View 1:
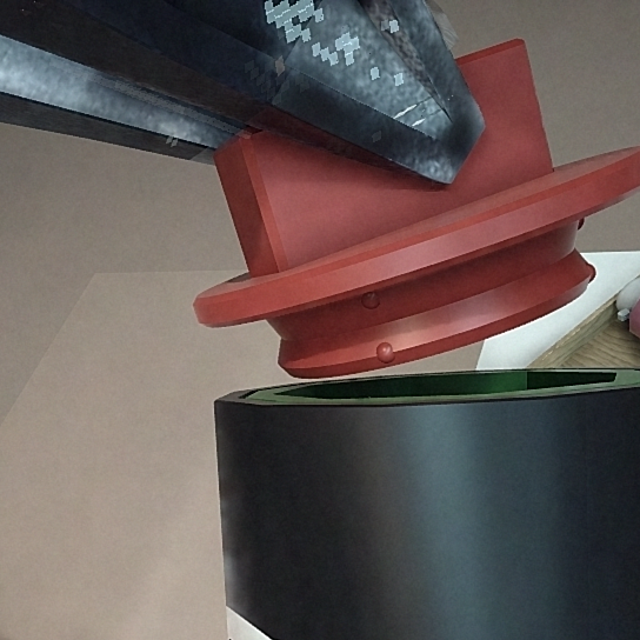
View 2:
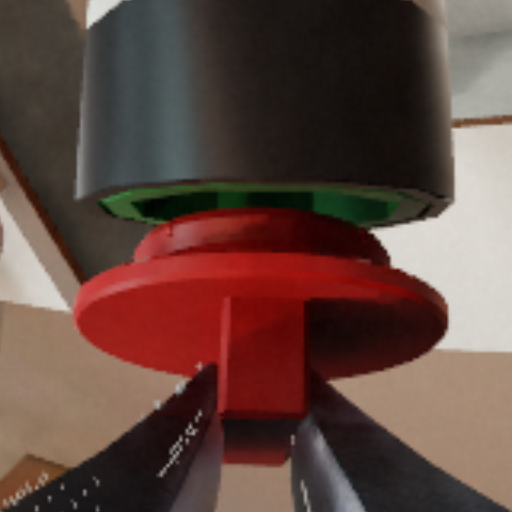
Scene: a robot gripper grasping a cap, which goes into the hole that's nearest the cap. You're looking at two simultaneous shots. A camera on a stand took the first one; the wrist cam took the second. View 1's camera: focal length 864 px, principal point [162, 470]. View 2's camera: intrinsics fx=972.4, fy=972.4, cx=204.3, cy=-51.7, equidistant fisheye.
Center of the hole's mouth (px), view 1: [441, 383]
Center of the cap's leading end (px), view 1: [428, 327]
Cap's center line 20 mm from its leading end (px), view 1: [388, 179]
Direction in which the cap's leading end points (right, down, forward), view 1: [0.33, 0.92, 0.22]
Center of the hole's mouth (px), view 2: [264, 212]
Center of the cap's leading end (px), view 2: [262, 257]
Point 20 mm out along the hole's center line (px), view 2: [262, 333]
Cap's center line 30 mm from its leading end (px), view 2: [256, 439]
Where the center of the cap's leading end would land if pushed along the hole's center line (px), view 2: [263, 211]
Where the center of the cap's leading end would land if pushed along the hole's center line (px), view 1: [430, 384]

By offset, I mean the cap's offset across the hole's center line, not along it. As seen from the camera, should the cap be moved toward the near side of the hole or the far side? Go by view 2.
far

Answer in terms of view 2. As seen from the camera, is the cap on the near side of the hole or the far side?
near

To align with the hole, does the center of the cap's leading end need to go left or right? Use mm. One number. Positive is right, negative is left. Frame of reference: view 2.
+0.2

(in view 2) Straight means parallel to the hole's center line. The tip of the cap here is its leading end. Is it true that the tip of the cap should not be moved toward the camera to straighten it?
No

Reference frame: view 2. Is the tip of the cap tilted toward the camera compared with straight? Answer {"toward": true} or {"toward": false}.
{"toward": false}
